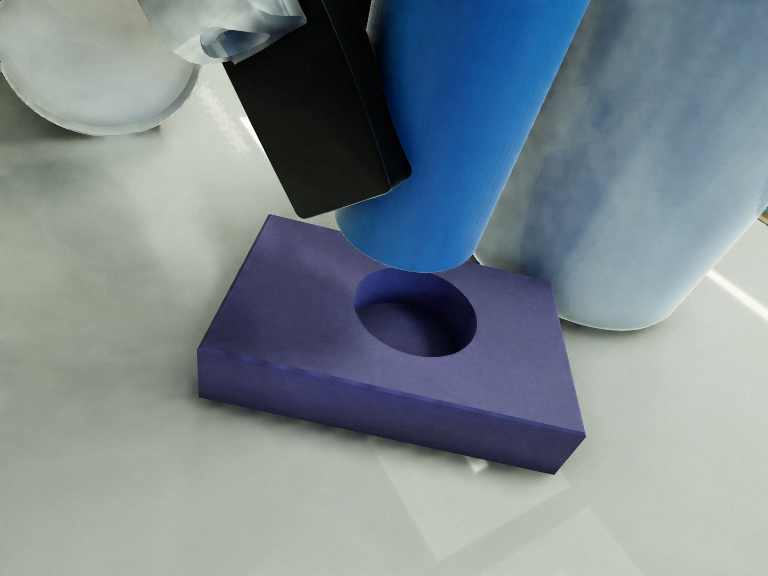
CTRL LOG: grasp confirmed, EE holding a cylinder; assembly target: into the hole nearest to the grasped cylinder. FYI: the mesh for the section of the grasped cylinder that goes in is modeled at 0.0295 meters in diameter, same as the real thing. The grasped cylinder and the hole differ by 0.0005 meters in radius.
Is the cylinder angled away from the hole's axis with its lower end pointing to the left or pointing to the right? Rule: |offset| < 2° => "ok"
ok
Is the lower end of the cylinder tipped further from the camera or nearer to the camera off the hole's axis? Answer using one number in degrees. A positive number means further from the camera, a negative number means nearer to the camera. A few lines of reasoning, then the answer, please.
If it were straight, the cylinder would be seen about 58° from end-on
It's seen about 54° from end-on
Its upper end leans 58 - 54 = 4° nearer to the camera, so its lower end points further from the camera
So: 4
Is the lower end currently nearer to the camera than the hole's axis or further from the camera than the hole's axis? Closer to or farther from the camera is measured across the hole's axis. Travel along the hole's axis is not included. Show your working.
Lower end at [406, 222], hole at [416, 308]
Gap along the axis ≈ 25.4 mm
Pushed straight in, it lands at [380, 312]
Its miss has a component of 15.0 px nearer to the camera
Scale that way ≈ 2.82 px/mm
Offset = 15.0 / 2.82 = 5.3 mm
So: nearer
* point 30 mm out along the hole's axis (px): [453, 202]
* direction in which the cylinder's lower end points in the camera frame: [-0.21, 0.69, 0.70]
